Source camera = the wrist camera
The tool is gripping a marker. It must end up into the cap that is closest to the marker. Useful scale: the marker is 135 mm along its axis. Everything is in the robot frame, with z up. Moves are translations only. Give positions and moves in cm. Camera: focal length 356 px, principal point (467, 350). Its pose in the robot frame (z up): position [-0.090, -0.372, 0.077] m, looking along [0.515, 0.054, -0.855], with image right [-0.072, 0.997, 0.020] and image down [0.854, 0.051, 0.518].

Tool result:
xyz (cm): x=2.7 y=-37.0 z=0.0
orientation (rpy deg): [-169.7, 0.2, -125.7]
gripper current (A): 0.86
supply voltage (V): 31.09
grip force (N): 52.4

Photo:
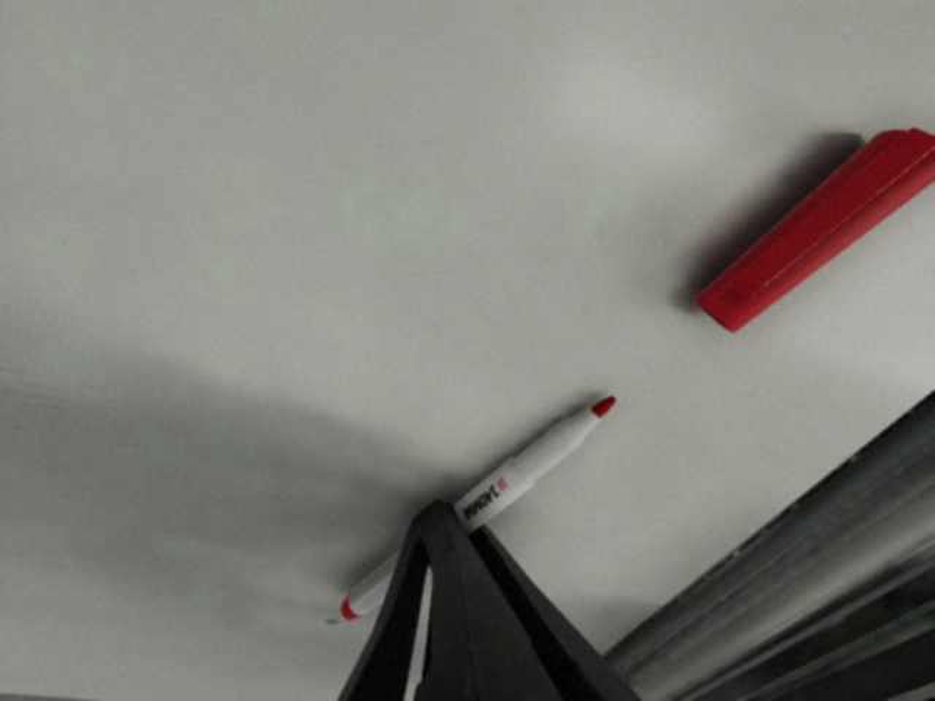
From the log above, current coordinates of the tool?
x=2.7 y=-37.0 z=0.0

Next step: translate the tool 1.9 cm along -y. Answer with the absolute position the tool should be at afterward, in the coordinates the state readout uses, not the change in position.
x=2.7 y=-38.9 z=0.0
